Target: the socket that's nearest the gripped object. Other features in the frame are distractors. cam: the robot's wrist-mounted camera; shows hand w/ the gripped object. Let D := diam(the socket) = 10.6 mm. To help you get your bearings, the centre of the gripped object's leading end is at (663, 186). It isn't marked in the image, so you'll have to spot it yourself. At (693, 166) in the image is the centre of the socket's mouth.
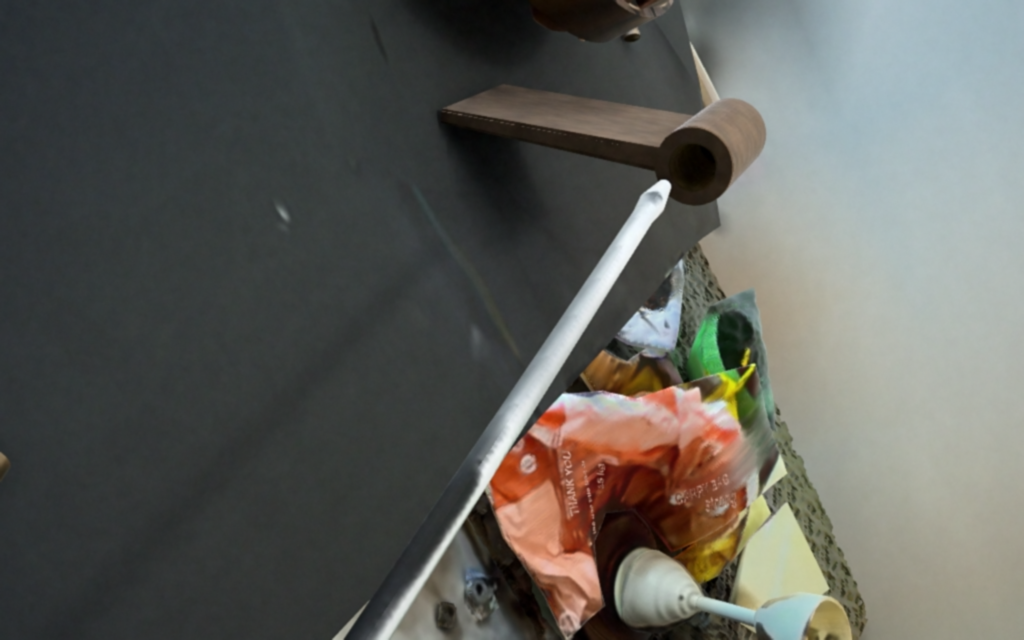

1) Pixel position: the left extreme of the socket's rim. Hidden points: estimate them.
(670, 164)
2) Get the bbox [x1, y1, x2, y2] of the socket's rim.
[670, 143, 716, 189]
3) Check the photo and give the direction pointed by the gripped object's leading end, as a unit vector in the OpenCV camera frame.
[0.32, -0.42, 0.85]
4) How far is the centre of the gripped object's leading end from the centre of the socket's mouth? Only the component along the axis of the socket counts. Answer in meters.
0.016 m
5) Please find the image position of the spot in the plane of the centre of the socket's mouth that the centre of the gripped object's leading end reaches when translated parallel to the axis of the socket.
(682, 170)
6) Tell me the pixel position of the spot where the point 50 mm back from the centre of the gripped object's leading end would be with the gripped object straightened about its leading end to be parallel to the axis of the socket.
(593, 247)
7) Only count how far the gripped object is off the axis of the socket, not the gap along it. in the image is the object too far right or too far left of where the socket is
too far left
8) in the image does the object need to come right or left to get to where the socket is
right
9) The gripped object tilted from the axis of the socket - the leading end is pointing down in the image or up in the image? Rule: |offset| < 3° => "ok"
up
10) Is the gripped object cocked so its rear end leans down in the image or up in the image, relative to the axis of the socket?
down
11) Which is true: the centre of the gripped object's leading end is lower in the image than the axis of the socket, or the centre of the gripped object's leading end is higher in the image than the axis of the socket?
lower
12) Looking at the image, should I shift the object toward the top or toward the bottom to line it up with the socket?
Shift it toward the top of the image.
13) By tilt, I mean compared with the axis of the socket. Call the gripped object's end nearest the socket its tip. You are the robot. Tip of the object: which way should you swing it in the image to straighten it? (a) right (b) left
a
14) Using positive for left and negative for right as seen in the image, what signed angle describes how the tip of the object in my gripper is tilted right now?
2.8°
